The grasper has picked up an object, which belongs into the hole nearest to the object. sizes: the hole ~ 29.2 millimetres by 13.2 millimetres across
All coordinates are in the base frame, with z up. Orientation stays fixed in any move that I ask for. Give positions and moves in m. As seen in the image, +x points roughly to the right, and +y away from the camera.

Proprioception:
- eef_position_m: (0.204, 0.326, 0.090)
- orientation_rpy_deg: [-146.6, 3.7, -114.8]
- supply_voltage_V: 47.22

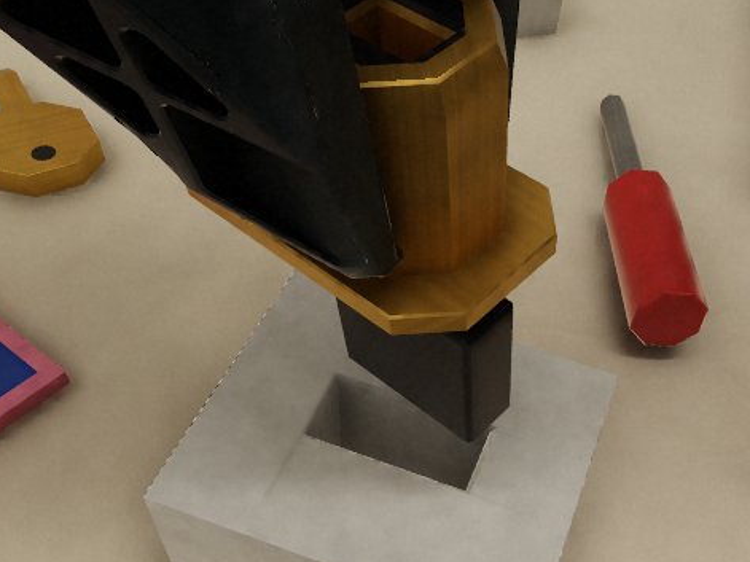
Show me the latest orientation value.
[-146.6, 3.7, -114.8]
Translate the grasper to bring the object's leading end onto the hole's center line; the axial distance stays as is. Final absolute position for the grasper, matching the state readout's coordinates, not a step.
(0.200, 0.330, 0.090)
